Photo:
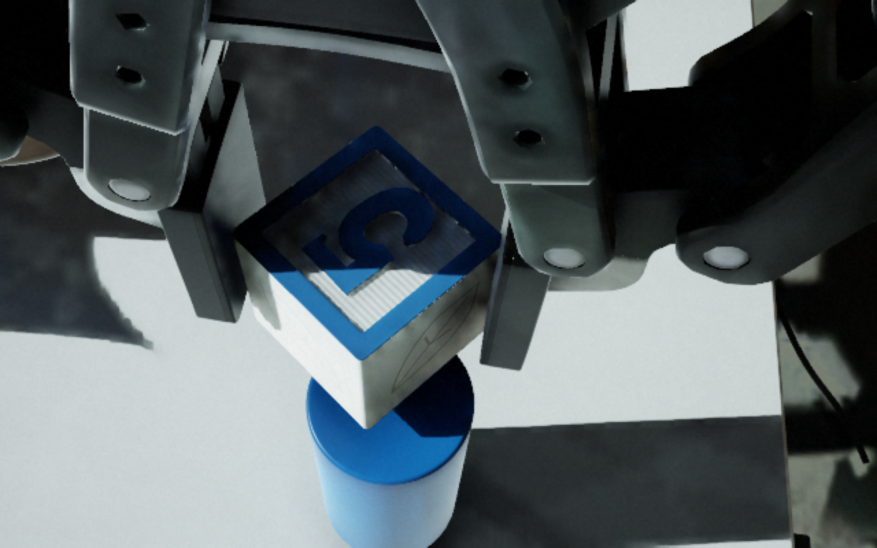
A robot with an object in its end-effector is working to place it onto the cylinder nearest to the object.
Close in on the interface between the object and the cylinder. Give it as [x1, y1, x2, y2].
[100, 78, 570, 548]
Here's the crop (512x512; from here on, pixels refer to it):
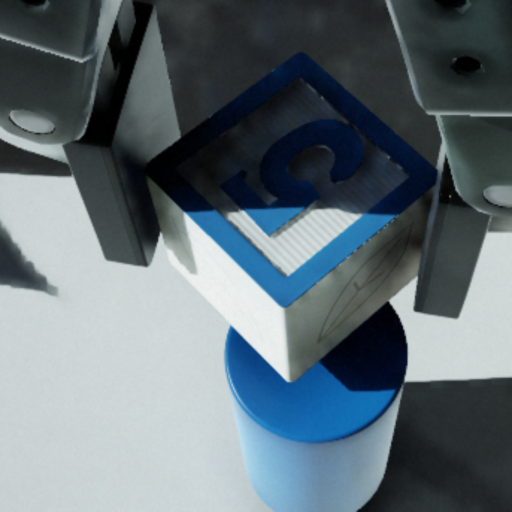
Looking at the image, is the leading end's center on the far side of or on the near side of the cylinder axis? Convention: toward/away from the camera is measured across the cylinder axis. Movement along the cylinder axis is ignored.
Far side
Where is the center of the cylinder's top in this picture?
(316, 350)
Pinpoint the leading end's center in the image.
(298, 263)
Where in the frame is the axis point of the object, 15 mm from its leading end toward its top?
(296, 219)
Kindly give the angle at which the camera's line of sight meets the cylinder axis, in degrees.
20 deg
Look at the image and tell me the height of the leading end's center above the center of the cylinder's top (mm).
5.3 mm
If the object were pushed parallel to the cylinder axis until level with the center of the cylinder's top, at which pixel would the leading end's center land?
(298, 276)
